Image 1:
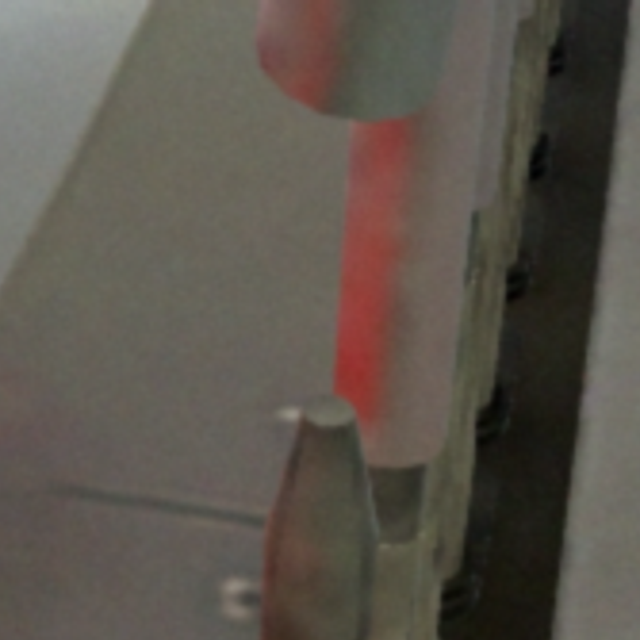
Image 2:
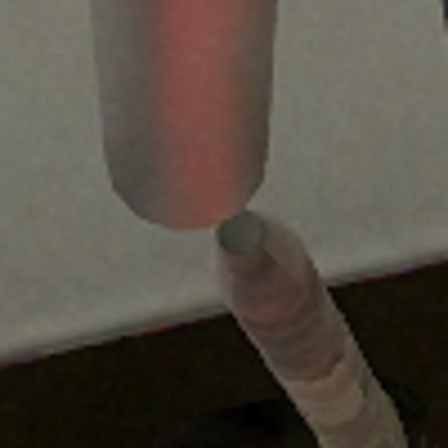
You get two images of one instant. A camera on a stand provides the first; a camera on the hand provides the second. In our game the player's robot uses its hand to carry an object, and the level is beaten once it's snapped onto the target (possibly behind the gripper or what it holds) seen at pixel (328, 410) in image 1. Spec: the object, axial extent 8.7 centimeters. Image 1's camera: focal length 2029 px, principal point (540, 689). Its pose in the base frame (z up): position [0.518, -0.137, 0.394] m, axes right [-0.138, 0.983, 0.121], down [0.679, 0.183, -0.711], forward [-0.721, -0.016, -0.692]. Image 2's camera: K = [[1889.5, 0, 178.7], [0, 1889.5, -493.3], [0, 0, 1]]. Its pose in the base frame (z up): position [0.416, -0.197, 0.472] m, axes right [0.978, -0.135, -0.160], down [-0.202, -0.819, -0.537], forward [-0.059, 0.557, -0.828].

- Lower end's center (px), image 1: (349, 57)
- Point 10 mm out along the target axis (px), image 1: (335, 295)
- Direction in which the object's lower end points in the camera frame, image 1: [-0.23, 0.56, 0.80]
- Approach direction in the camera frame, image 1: [-0.12, 0.71, 0.69]
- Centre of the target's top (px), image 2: (238, 232)
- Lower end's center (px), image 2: (186, 149)
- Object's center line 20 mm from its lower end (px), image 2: (183, 23)
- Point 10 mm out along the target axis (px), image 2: (221, 205)
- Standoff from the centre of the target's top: 28.0 mm
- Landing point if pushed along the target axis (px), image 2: (237, 233)
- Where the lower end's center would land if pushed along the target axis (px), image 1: (328, 409)
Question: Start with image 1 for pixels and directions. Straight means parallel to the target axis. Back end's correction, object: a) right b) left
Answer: b
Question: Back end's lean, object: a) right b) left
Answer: a
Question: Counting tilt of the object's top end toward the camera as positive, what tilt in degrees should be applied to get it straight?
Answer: -11°
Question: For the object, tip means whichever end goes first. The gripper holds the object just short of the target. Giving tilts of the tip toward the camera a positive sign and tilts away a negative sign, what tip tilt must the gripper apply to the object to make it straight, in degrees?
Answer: +11°
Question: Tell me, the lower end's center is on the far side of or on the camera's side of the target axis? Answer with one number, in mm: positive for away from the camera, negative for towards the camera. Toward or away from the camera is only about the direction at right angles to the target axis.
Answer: 0.0
